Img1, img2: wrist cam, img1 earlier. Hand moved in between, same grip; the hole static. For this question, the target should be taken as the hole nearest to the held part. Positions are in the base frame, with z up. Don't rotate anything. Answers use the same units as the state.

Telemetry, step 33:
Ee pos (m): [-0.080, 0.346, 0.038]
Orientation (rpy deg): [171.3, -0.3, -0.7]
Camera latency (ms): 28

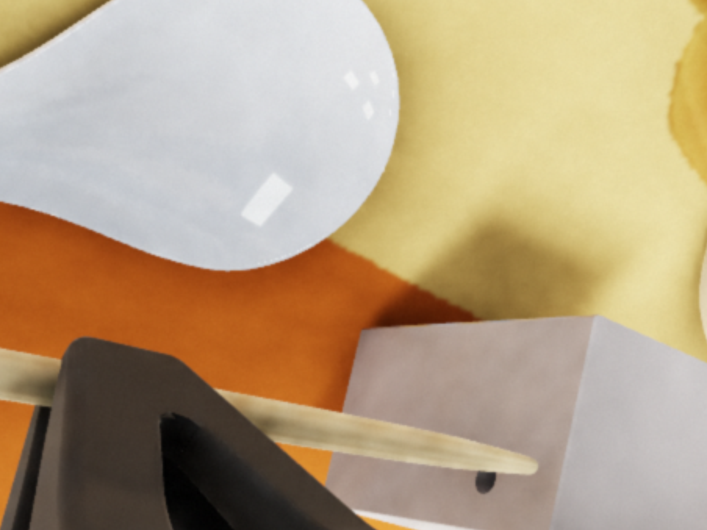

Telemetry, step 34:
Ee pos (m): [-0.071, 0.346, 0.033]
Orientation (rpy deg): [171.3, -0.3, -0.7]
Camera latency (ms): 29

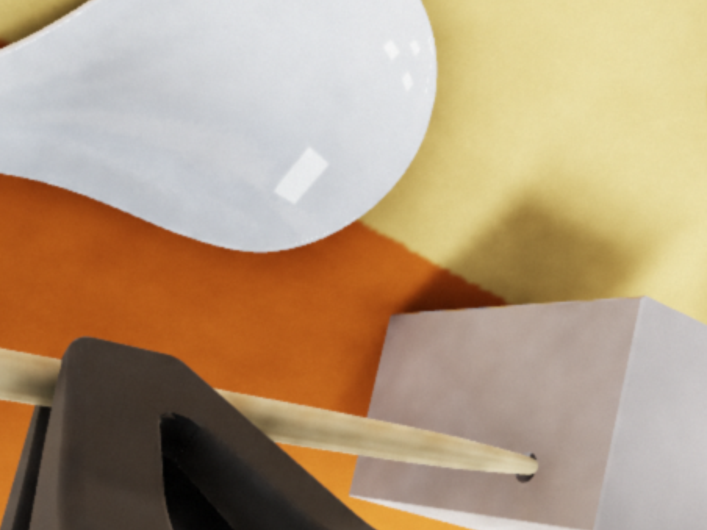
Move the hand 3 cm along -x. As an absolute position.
[-0.101, 0.346, 0.033]
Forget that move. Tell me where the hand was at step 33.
[-0.080, 0.346, 0.038]
